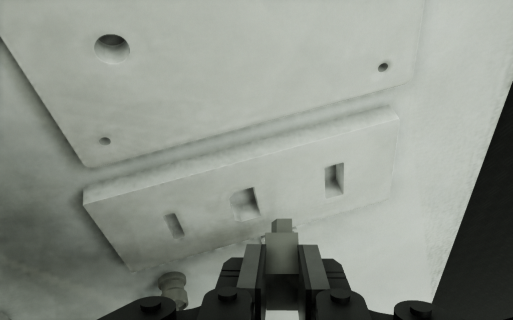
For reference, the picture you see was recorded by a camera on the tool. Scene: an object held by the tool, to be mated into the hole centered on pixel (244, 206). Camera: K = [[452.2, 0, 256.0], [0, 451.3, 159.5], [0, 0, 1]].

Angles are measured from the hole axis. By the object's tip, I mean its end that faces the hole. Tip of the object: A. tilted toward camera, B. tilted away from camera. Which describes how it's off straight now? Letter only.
B

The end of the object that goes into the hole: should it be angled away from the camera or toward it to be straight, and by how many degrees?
Toward the camera, 11°

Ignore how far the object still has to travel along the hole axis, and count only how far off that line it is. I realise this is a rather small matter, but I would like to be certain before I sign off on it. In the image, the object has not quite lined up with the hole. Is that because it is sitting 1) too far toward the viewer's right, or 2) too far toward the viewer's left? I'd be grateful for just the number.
1

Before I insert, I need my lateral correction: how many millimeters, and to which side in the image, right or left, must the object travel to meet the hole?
11 mm, left

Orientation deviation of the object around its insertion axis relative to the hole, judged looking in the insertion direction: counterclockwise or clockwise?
clockwise

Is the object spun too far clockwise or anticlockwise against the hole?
clockwise

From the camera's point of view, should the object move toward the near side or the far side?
Toward the near side.

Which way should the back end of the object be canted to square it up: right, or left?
It should be canted right.
